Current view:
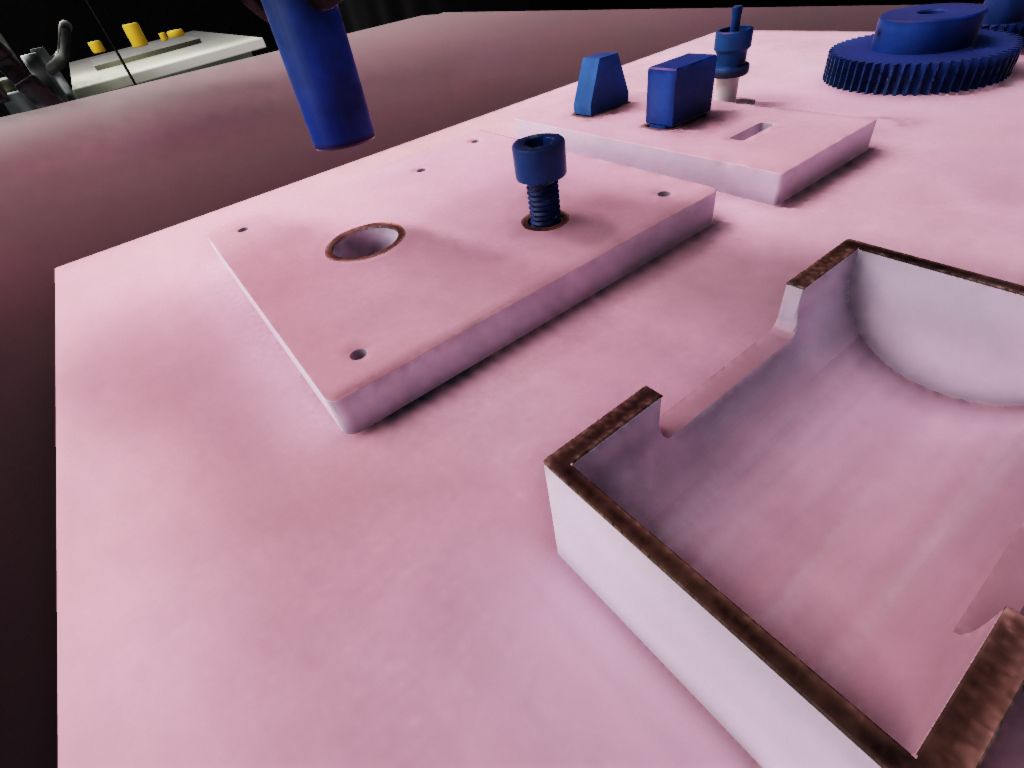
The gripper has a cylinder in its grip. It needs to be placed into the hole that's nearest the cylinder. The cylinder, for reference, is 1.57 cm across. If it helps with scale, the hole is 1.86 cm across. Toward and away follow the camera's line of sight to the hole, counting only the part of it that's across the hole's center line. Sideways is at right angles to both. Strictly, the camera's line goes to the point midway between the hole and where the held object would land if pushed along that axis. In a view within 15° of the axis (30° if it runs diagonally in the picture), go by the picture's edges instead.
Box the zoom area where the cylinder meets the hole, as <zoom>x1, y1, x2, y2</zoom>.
<zoom>140, 0, 580, 440</zoom>
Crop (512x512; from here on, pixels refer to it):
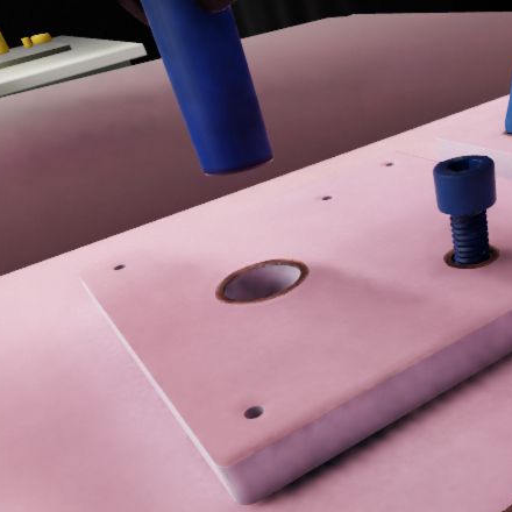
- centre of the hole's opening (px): (262, 280)
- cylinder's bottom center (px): (239, 166)
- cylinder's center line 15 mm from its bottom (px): (213, 87)
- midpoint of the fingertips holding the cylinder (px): (193, 13)
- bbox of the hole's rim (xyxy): [223, 262, 300, 300]
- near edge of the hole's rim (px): (267, 296)
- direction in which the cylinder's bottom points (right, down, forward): [0.15, 0.78, 0.61]
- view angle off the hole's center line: 67.8°
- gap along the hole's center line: 22.8 mm
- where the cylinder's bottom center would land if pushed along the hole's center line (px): (273, 264)
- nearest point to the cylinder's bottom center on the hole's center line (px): (225, 179)
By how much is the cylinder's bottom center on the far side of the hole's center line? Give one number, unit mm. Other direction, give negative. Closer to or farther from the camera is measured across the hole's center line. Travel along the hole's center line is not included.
7.4
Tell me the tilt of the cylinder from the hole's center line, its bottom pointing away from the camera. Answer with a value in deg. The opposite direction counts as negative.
-4.3
